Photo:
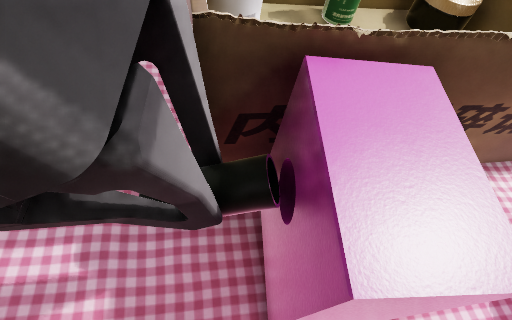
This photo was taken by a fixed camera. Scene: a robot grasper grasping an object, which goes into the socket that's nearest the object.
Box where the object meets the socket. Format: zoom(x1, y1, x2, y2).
zoom(170, 100, 330, 260)
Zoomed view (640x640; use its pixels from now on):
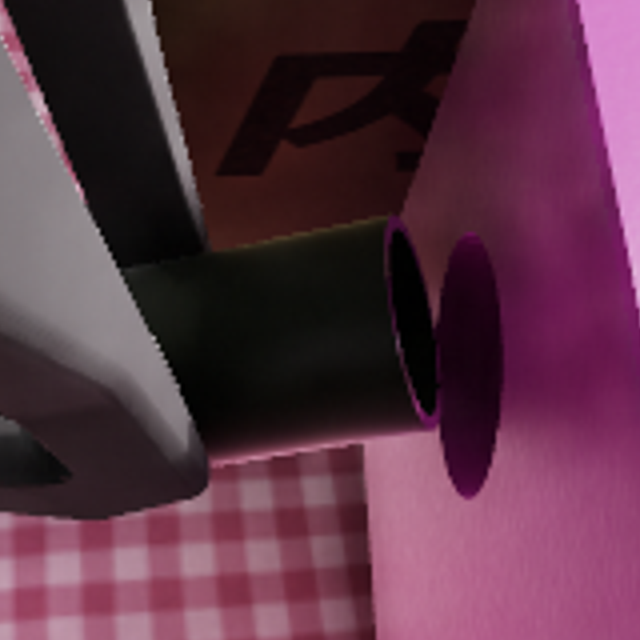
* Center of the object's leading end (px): (414, 321)
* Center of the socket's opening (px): (465, 364)
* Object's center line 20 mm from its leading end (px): (222, 356)
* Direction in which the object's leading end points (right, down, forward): [0.96, -0.19, -0.23]
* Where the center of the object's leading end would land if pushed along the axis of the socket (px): (468, 322)
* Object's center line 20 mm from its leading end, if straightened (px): (207, 316)

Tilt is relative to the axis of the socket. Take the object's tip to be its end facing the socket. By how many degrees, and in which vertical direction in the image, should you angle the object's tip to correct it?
11° down

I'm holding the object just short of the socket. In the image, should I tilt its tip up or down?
Down

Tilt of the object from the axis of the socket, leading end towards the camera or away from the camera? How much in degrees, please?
Towards, 23°
